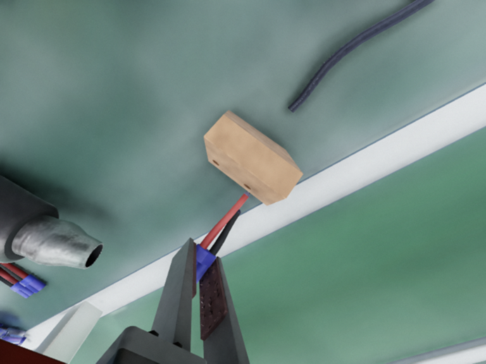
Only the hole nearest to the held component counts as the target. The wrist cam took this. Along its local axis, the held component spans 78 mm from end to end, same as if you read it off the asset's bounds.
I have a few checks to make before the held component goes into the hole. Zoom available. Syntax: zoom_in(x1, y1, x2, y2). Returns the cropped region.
zoom_in(200, 150, 300, 250)
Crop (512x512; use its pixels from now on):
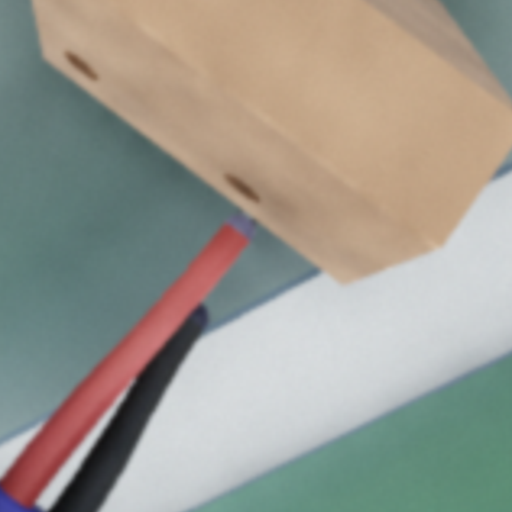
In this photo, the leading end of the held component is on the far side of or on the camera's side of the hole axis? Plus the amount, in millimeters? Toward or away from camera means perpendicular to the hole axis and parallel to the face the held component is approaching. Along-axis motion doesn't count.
Unclear from this view: probably between 7.0 mm to the camera's side and 3.0 mm to the far side. I'd look again from closer, or from another side.
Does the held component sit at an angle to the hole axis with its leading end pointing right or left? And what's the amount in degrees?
Left, 1 degree
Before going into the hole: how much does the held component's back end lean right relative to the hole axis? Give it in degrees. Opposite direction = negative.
+1
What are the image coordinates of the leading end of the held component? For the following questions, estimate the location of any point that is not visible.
(248, 218)
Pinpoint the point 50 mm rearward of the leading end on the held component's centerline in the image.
(47, 485)
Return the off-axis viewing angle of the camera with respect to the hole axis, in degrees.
77 degrees
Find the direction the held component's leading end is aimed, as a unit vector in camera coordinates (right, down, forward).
[0.59, -0.78, 0.21]
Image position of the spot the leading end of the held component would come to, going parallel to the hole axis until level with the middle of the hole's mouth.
(263, 198)
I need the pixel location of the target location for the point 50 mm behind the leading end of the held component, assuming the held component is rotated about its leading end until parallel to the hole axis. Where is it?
(44, 484)
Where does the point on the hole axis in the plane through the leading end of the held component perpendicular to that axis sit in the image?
(227, 207)
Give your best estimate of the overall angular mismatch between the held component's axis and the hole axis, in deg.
1 degree
